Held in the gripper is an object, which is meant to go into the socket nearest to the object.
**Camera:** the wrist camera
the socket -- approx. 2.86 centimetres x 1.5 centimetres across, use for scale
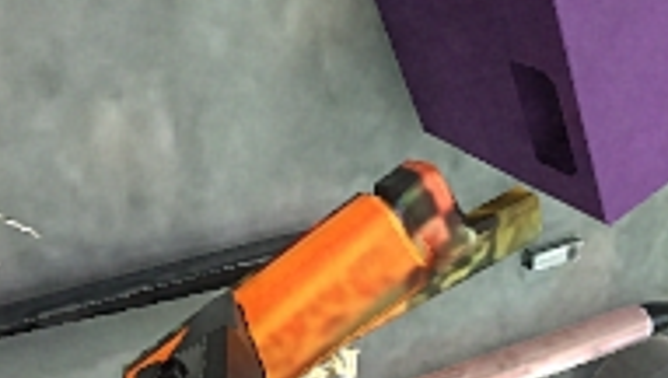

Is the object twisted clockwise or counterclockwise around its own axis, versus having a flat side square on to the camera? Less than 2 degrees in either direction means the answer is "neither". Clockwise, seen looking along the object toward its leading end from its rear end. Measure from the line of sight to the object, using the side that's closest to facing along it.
Clockwise

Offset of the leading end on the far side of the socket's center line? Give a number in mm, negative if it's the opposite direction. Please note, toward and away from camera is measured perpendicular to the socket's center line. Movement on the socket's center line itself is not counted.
-1

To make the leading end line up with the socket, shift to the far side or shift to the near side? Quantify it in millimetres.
1 mm to the far side

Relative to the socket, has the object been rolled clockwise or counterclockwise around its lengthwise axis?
Counterclockwise

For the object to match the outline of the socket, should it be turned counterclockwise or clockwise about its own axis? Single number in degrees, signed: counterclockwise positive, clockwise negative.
-18

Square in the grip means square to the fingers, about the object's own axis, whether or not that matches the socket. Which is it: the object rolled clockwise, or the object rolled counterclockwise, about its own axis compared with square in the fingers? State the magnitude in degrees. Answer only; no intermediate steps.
9 degrees counterclockwise
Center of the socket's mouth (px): [544, 120]
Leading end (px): [449, 198]
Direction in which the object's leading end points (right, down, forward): [0.80, -0.60, 0.04]
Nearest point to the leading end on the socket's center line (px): [443, 192]
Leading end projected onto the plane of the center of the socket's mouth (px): [550, 126]
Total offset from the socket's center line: 2 mm
